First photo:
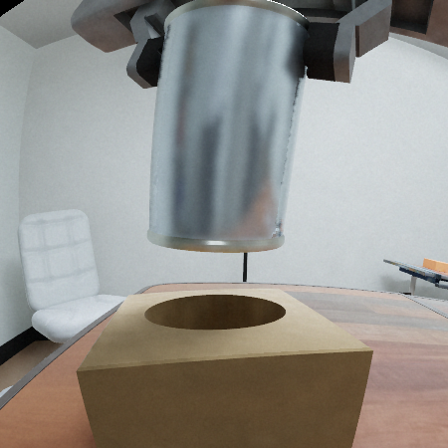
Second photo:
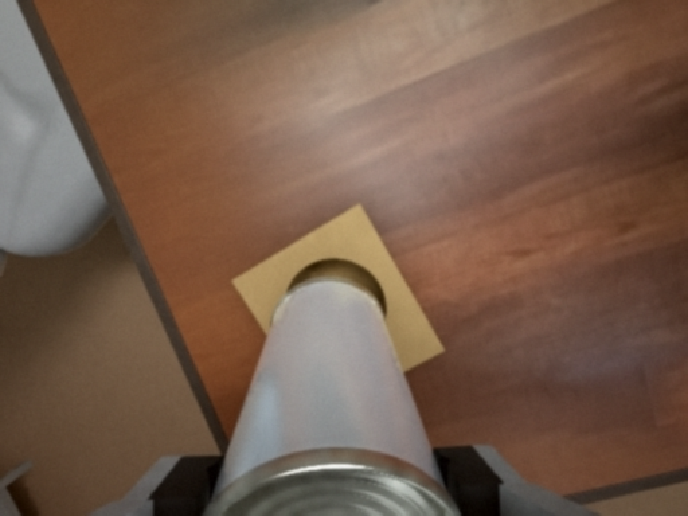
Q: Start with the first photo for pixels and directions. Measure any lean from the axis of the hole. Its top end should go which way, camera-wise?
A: Away from the camera.
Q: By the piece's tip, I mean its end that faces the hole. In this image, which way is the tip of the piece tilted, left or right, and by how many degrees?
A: Left, 2.7 degrees
